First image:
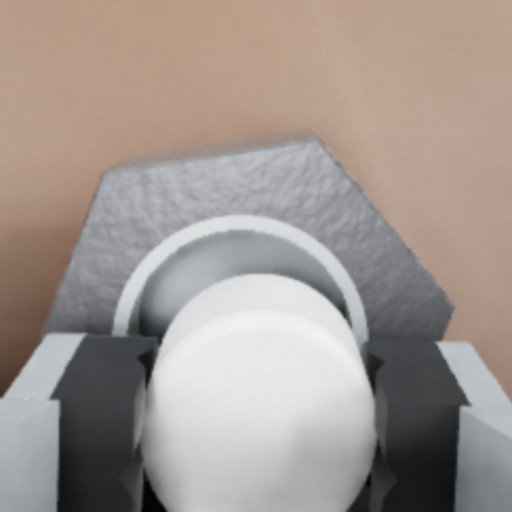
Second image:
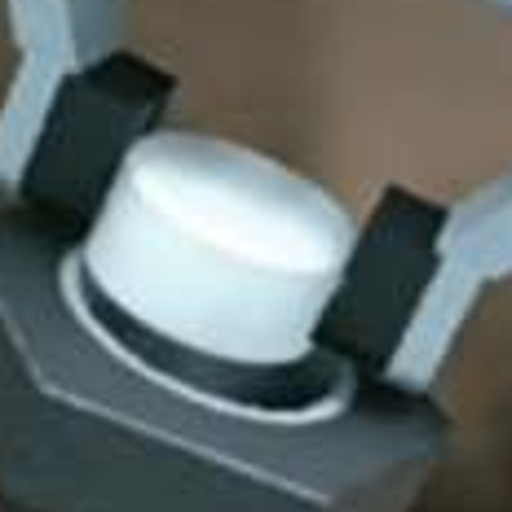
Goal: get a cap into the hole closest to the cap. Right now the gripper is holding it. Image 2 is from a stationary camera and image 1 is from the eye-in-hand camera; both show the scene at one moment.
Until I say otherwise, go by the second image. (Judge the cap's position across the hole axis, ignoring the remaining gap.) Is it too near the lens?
No

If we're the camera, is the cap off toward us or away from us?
away from us

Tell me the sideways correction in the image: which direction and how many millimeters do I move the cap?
Right, 2.6 mm
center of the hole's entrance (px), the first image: (240, 343)
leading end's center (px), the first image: (259, 374)
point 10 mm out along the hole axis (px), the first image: (236, 379)
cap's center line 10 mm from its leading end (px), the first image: (259, 415)
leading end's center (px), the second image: (201, 293)
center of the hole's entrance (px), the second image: (211, 323)
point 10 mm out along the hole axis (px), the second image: (245, 254)
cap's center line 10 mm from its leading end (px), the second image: (234, 223)
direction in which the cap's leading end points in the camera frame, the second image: [-0.41, 0.83, 0.37]
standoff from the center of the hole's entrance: 1.0 mm
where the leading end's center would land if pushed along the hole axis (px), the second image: (198, 300)
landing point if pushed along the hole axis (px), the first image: (259, 370)
